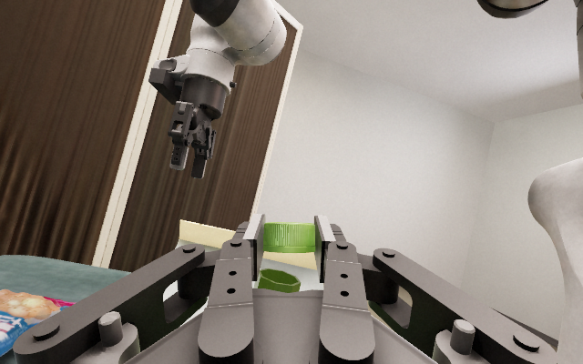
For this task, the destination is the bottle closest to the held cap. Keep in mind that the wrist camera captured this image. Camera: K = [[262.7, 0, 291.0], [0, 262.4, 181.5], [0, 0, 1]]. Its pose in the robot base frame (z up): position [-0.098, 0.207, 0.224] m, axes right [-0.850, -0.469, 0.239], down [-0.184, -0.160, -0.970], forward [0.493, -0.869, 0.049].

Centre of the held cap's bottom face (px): (289, 250)
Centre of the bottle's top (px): (279, 276)
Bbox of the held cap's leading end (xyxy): [262, 248, 315, 253]
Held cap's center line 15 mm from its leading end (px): (289, 224)
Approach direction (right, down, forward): [-0.24, 0.97, -0.05]
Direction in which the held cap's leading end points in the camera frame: [-0.02, 0.98, -0.18]
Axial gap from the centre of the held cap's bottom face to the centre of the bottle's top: 14 mm
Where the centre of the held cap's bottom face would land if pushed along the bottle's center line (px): (283, 275)
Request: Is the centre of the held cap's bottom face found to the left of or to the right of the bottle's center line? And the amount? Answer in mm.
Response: Right, 2 mm
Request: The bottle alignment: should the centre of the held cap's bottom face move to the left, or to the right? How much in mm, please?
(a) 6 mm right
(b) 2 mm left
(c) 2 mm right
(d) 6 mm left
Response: b
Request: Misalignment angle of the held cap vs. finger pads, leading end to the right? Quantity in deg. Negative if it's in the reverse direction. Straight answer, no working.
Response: 0
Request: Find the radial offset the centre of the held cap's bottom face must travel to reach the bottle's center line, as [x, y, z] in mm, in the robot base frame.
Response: [-0.2, 4.7, 0.0]
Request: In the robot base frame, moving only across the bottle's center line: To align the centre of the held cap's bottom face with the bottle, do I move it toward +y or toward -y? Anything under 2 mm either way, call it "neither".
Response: +y
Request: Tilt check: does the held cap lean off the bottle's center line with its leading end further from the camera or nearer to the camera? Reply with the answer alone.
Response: Nearer
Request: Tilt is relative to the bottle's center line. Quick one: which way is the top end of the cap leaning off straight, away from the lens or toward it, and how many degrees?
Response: Away from the lens, 7°
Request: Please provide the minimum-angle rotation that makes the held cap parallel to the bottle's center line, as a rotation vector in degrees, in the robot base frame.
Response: [0, -15, 0]
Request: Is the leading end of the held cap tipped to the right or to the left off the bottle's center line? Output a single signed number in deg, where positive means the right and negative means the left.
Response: 13
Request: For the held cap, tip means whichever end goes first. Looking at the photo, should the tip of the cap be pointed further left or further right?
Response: It should be pointed further left.
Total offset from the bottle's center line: 5 mm
